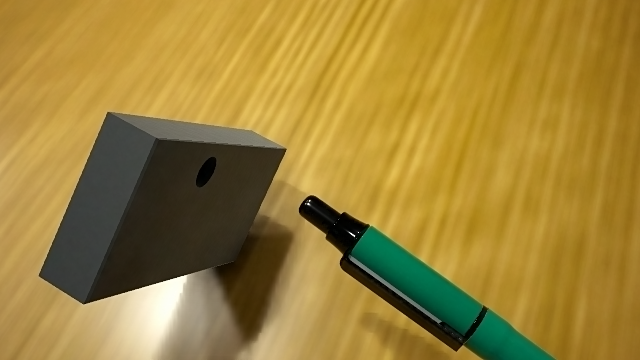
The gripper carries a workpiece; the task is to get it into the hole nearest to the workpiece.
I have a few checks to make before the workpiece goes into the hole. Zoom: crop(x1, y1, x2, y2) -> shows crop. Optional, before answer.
crop(120, 50, 420, 350)
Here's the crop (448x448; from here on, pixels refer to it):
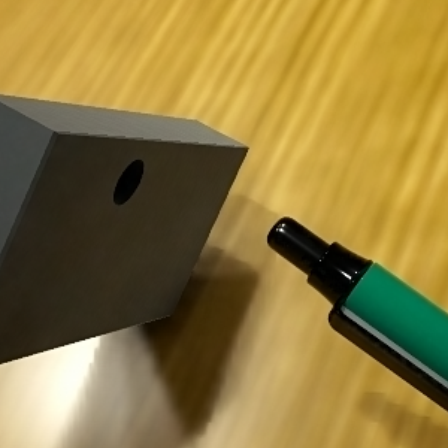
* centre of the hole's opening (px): x=128, y=182
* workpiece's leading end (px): x=273, y=227
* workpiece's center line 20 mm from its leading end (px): x=364, y=293
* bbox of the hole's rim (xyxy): [113, 159, 144, 205]
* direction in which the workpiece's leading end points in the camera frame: [-0.81, -0.57, 0.15]
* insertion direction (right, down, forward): [-0.86, -0.45, 0.26]
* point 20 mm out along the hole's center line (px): x=218, y=230
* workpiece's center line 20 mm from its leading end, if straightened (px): x=371, y=279
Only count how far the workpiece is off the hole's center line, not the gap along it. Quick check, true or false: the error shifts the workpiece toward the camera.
True
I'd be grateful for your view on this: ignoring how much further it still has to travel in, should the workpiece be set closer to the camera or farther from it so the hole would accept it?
farther
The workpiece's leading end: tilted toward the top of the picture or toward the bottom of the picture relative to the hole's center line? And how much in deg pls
up, 7.5°
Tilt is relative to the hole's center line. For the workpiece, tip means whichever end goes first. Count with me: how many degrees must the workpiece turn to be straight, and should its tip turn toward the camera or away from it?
6.7 degrees, away from the camera.
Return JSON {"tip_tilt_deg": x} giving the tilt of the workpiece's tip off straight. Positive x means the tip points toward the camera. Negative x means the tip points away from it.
{"tip_tilt_deg": 6.7}
